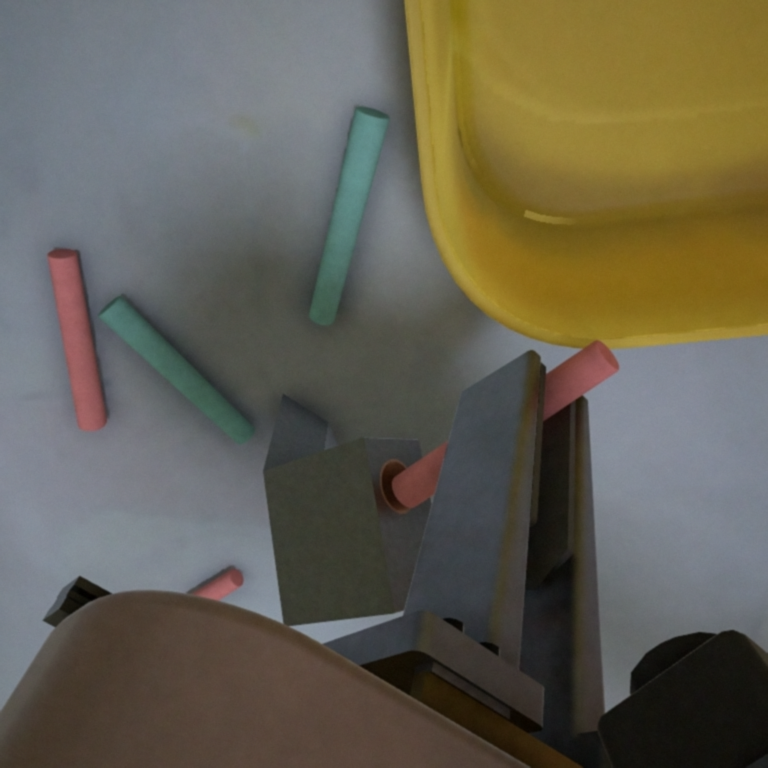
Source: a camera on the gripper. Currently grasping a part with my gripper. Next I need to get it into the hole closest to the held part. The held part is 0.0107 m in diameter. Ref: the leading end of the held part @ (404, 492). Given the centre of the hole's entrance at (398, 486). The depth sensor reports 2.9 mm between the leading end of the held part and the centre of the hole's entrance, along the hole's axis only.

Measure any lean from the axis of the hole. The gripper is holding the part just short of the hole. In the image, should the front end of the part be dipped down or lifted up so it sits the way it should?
up
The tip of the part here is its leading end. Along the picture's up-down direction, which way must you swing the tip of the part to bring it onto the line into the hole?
Upward
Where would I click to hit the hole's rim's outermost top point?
(391, 461)
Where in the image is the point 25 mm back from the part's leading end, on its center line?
(464, 451)
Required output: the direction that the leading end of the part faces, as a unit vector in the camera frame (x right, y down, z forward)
[-0.66, 0.54, 0.52]
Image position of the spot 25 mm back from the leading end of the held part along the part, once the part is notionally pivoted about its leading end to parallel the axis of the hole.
(473, 474)
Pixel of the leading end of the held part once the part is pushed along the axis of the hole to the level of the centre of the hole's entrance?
(396, 494)
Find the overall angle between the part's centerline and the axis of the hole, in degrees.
16
